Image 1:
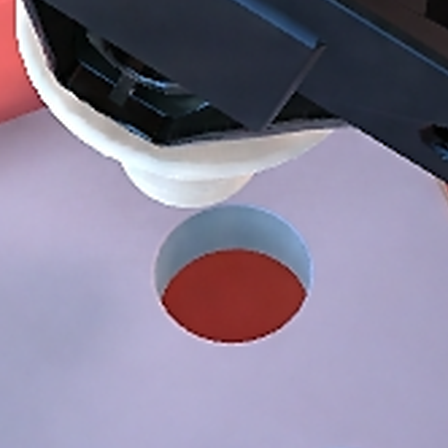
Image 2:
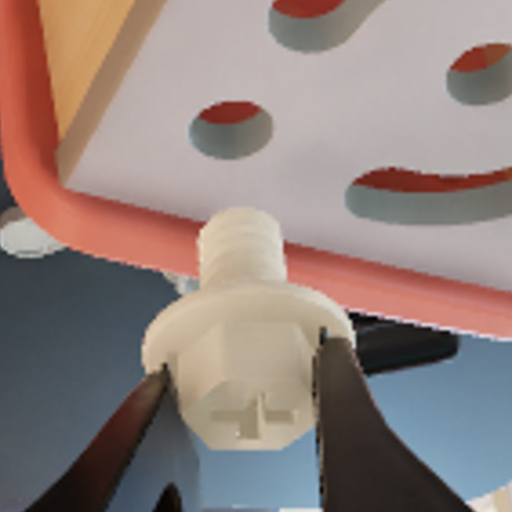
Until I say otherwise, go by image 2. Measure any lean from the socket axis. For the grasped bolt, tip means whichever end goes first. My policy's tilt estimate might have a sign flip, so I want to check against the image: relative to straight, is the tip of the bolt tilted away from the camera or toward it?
The tip is tilted away from the camera.
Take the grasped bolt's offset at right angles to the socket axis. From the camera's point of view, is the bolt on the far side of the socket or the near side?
The far side
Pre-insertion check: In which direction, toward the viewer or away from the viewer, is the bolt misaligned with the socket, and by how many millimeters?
Away from the viewer, 4.9 mm
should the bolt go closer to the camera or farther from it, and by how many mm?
closer to the camera, 4.9 mm
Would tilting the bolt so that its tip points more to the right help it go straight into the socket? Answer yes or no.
no
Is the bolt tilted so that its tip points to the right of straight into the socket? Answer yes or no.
yes
